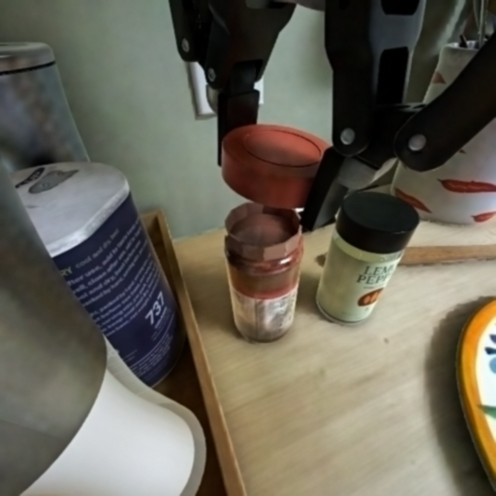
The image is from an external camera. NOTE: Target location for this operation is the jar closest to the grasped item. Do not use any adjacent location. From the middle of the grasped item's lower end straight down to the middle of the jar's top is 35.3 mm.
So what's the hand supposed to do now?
Swing the grasped item's upper end 9° left and 2° farther from the camera, pivoting on its lower end. Move the grasped item 6 mm left and 9 mm farther from the camera. Then guide it straight on.
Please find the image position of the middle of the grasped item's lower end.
[276, 175]
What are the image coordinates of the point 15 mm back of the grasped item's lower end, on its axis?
[282, 146]
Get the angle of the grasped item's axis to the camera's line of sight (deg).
62°
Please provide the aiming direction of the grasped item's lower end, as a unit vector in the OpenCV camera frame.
[-0.12, 0.69, 0.71]
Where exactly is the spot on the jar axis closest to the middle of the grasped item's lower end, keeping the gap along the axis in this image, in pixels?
[263, 167]
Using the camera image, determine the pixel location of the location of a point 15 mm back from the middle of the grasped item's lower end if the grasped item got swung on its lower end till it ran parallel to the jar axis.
[277, 145]
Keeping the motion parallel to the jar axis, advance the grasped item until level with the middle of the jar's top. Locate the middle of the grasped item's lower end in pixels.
[273, 230]
